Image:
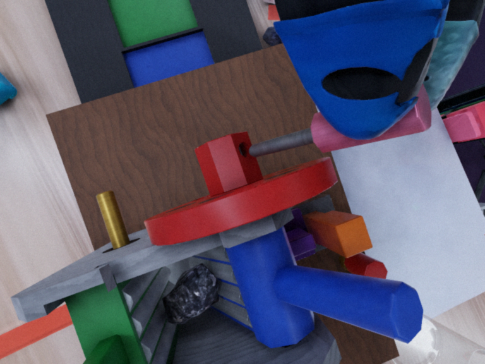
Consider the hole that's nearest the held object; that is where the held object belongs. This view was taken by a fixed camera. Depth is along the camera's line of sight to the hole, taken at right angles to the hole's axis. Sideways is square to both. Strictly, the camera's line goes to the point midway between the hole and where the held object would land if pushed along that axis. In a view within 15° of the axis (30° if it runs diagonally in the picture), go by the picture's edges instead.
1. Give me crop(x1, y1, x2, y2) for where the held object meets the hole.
crop(210, 90, 330, 210)
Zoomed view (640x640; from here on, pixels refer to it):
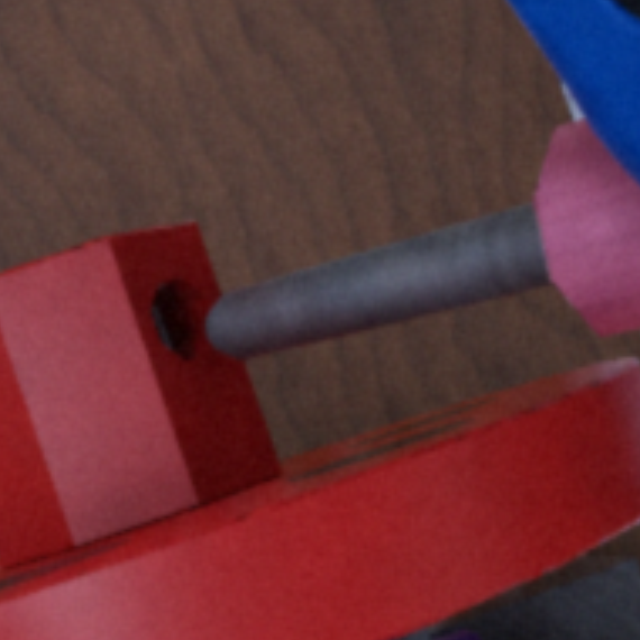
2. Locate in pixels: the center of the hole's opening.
(184,319)
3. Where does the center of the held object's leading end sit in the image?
(218,330)
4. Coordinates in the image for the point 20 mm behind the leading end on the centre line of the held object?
(446,269)
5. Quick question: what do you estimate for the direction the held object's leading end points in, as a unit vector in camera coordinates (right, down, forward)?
[-0.69, 0.11, 0.72]
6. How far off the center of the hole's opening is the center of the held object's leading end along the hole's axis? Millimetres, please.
0.9 mm
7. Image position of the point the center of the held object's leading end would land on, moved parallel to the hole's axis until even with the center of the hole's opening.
(210,333)
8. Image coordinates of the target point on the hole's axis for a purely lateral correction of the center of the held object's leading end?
(192,315)
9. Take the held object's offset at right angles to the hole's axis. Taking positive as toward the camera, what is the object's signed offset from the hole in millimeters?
-1.9 mm
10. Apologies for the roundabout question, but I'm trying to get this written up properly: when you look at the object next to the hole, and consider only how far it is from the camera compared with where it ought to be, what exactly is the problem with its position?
It's too far from the camera
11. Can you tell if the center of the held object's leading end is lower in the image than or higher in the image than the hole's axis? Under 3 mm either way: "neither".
neither
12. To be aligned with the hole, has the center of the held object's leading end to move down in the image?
no
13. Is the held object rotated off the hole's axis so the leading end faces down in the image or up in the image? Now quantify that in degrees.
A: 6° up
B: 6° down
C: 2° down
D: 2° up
A
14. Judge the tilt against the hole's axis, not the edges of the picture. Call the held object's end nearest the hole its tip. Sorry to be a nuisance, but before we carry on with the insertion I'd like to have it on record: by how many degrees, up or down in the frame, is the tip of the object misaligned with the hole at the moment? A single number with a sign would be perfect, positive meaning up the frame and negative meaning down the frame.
+6°
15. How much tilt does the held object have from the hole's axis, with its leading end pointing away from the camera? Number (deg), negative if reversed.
-1
